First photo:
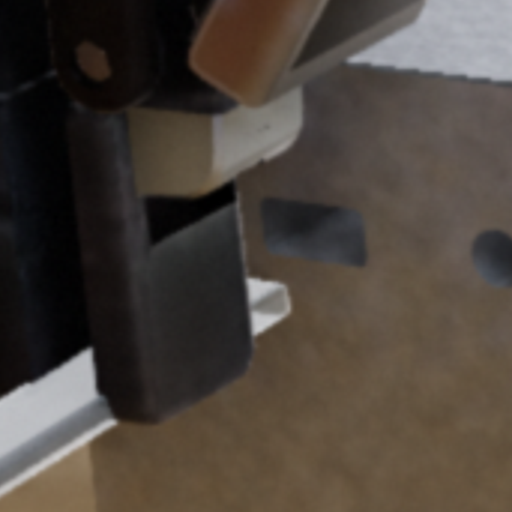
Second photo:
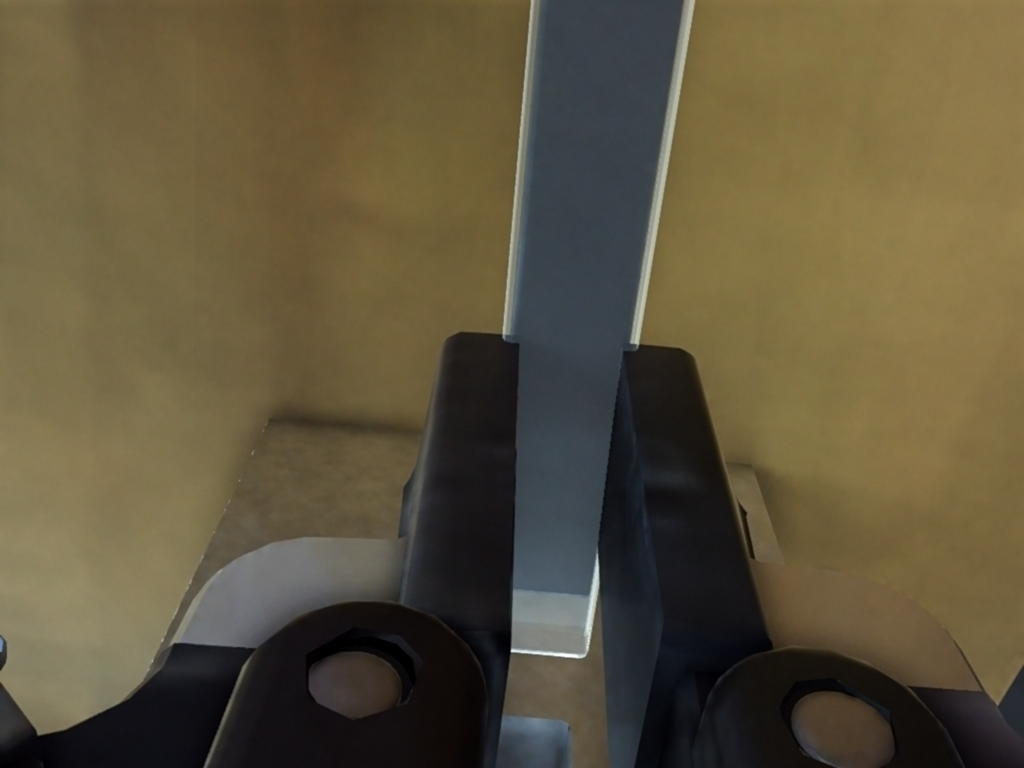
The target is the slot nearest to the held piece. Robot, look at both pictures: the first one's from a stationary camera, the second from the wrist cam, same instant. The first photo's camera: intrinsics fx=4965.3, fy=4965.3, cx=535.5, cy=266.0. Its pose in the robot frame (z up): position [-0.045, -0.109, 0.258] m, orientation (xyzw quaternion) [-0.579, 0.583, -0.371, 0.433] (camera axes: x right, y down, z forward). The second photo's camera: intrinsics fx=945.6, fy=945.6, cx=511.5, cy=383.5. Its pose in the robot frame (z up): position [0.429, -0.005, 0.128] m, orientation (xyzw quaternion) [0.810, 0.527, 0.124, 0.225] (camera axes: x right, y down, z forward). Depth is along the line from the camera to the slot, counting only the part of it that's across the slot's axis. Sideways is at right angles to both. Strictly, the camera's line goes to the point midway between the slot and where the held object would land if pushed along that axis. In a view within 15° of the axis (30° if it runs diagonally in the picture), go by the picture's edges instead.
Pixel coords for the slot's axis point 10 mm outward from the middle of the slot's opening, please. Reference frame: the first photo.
(264, 260)
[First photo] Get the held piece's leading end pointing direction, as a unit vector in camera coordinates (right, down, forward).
[0.52, -0.35, 0.78]
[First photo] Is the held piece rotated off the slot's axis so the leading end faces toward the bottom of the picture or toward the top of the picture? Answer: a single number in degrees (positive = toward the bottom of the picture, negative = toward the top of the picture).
-1
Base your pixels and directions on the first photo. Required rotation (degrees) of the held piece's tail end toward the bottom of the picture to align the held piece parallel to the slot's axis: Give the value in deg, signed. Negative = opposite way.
-1
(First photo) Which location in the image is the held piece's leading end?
(250, 292)
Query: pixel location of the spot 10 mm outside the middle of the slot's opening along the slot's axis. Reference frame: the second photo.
(511, 676)
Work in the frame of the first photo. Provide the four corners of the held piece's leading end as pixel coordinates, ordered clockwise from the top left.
(207, 269), (289, 282), (292, 314), (211, 301)
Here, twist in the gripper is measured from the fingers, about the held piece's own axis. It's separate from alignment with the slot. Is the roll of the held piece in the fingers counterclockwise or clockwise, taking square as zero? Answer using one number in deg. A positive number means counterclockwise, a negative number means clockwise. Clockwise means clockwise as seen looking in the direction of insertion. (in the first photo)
-1
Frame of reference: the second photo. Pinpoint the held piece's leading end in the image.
(532, 642)
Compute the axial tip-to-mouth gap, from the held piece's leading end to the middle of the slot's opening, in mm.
11.0 mm
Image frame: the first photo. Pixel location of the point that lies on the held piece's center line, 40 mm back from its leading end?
(44, 419)
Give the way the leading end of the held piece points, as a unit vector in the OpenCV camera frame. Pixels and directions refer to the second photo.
[-0.08, 0.87, 0.48]
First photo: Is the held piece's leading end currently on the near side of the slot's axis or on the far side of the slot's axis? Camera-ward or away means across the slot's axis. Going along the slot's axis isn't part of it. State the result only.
far side
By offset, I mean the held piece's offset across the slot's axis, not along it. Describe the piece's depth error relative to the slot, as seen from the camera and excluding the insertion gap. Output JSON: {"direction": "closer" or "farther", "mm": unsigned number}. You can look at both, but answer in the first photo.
{"direction": "farther", "mm": 3.6}
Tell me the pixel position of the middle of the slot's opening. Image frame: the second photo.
(503, 742)
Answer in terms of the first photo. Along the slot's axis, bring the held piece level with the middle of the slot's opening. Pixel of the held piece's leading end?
(303, 260)
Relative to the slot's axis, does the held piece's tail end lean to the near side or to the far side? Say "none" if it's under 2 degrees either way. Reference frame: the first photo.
none
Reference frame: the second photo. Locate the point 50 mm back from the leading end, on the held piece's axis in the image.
(589, 176)
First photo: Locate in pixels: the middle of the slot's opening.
(313, 232)
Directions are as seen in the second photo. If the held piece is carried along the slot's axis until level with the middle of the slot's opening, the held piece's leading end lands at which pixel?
(521, 714)
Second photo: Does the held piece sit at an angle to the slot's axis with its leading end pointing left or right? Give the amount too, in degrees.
right, 1 degree
